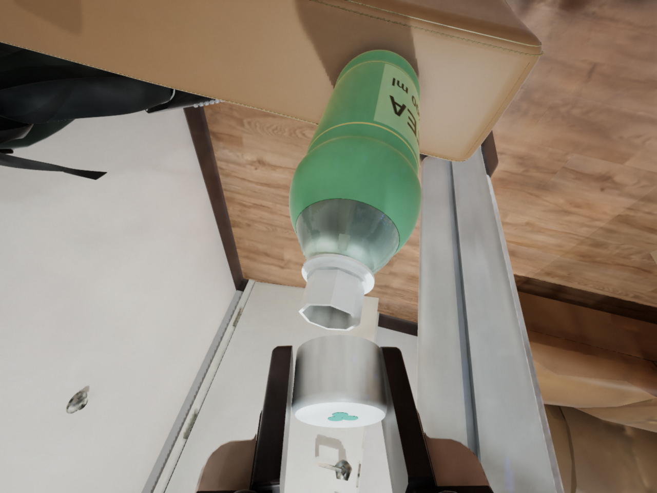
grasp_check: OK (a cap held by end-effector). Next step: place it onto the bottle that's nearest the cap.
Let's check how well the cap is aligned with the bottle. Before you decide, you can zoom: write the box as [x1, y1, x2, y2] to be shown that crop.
[270, 290, 430, 450]
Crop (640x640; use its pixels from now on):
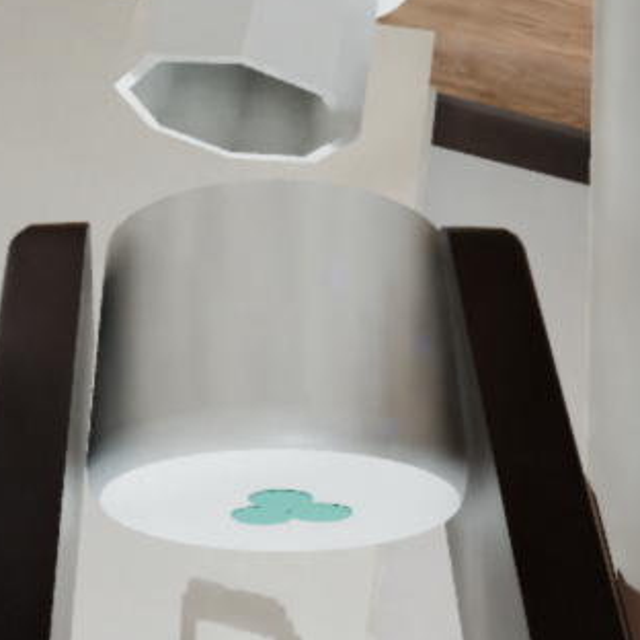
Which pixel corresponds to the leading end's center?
[275, 261]
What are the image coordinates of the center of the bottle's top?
[235, 112]
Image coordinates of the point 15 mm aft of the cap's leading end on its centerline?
[278, 448]
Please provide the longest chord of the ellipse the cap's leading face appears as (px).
341 px
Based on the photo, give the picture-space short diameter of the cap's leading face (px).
149 px
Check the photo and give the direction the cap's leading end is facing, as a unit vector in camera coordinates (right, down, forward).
[0.01, -0.71, 0.71]
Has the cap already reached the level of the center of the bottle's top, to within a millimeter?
no
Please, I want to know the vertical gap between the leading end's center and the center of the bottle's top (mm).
14.2 mm
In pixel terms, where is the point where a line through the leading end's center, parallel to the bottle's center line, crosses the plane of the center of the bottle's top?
[303, 113]
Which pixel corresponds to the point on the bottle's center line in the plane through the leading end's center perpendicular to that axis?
[203, 256]
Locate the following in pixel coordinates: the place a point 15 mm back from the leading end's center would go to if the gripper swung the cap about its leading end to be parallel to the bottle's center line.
[240, 449]
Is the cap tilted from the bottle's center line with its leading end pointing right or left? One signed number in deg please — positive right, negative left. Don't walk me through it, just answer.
-11
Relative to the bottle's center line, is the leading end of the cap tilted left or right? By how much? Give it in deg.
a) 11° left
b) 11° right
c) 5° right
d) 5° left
a
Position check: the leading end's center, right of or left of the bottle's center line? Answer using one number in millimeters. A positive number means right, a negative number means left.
6.4
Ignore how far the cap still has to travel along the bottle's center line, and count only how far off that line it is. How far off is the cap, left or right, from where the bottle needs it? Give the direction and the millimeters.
6.4 mm right
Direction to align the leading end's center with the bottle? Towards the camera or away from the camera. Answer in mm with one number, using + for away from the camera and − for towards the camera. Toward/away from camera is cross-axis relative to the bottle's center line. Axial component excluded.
3.5
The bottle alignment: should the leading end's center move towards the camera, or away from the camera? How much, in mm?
away, 3.5 mm
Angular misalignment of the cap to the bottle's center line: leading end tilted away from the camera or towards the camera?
away
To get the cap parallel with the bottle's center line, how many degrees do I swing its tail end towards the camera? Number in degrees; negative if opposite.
-8
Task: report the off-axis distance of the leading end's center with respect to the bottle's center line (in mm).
7.3 mm
